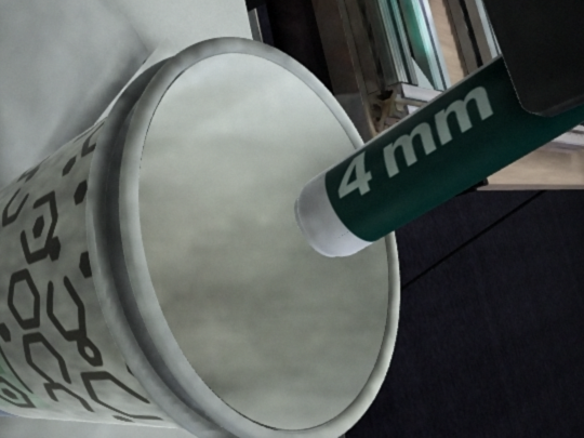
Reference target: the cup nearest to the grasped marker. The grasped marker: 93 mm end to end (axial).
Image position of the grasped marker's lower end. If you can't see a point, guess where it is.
[318, 224]
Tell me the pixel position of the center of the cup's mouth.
[289, 228]
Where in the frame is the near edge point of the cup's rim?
[148, 267]
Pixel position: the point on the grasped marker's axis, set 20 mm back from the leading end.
[391, 180]
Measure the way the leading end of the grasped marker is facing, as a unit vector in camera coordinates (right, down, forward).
[-0.70, 0.51, 0.50]
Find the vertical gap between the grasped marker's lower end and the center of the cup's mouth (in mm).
7.6 mm
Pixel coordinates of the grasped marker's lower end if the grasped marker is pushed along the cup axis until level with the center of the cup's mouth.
[291, 232]
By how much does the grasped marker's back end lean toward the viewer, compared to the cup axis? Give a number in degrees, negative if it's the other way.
-2
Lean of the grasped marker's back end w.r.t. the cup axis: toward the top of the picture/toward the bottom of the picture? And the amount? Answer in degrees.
Up, 13°
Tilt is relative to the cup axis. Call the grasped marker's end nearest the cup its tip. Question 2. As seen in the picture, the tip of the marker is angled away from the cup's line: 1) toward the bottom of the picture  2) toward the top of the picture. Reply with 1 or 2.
1
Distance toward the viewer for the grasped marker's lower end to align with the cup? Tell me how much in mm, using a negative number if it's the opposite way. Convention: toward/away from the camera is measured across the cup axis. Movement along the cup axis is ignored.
0.1
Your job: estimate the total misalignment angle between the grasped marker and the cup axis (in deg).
13°
